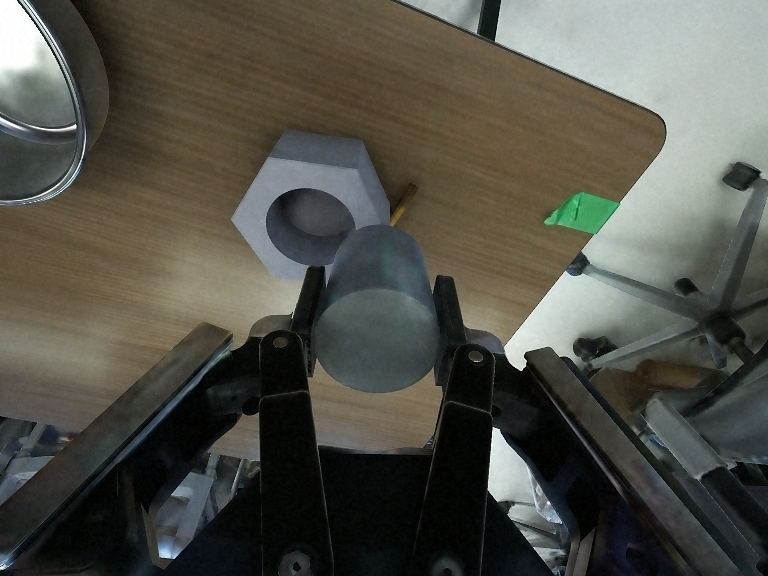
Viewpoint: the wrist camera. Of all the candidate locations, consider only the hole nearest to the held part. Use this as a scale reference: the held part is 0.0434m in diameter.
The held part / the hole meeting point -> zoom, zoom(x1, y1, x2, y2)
zoom(250, 80, 620, 450)
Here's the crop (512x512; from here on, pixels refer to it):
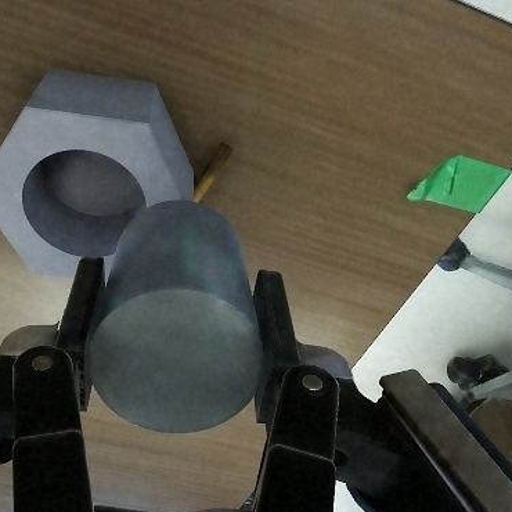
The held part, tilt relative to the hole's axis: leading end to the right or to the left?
Right
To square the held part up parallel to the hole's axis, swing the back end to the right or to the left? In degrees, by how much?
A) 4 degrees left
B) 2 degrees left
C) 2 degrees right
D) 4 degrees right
C
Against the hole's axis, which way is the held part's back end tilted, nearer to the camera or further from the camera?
Nearer
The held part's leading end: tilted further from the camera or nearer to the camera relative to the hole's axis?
Further
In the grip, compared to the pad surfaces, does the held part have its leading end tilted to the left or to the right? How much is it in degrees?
0 degrees
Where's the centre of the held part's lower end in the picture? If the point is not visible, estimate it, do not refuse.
(179, 259)
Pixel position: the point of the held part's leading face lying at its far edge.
(167, 312)
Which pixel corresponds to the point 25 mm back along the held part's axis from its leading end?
(178, 294)
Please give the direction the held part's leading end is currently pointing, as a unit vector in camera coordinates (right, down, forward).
[0.00, -0.47, 0.88]
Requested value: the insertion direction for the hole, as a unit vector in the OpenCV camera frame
[0.01, -0.63, 0.77]
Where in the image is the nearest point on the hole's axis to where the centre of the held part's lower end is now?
(71, 251)
